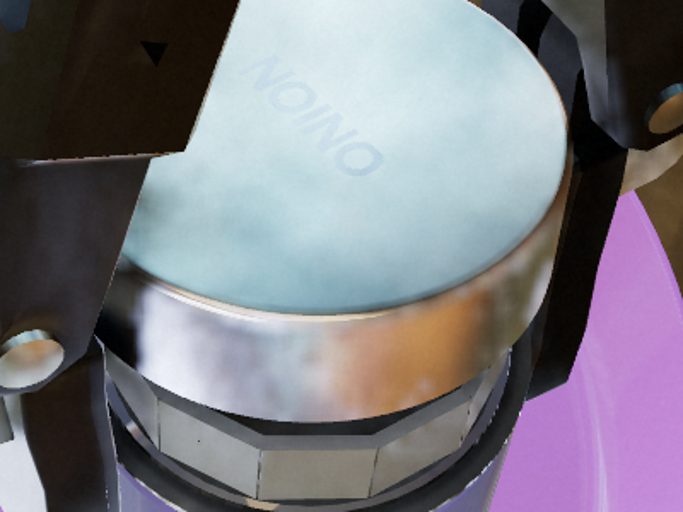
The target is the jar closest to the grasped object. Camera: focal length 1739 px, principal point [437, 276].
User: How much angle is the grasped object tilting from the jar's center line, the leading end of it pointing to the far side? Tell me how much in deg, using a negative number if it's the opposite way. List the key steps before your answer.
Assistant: If it were straight, the grasped object would be seen about 37° from end-on
It's seen about 43° from end-on
Its top leans 43 - 37 = 6° to the far side, so its leading end points to the near side
Answer: -6
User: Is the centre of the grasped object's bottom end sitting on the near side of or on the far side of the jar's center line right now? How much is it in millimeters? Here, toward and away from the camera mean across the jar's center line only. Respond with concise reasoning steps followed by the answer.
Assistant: Leading end at [307, 224], jar at [312, 270]
Gap along the axis ≈ 4.9 mm
Pushed straight on, it lands at [304, 257]
Its miss has a component of 12.3 px to the far side
Scale that way ≈ 9.12 px/mm
Offset = 12.3 / 9.12 = 1.3 mm
Answer: 1.3 mm to the far side
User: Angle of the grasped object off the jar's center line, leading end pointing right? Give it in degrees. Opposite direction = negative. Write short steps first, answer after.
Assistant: Leading end at [307, 224]
10 mm back along its center line: [311, 142]
If it were straight, that would be at [315, 153]
The difference has a component of 4.9 px left
At about 12.1 px/mm, that's 4.9 / 12.1 = 0.4 mm
Its top leans asin(0.4 / 10) = 2° that way, so its leading end points right
Answer: +2
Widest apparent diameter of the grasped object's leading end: 500 px
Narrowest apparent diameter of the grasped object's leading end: 362 px
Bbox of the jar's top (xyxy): [101, 111, 516, 451]
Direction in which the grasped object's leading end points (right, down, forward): [-0.09, 0.66, 0.74]
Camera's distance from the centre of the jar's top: 15.6 cm
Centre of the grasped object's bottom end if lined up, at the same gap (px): [315, 238]
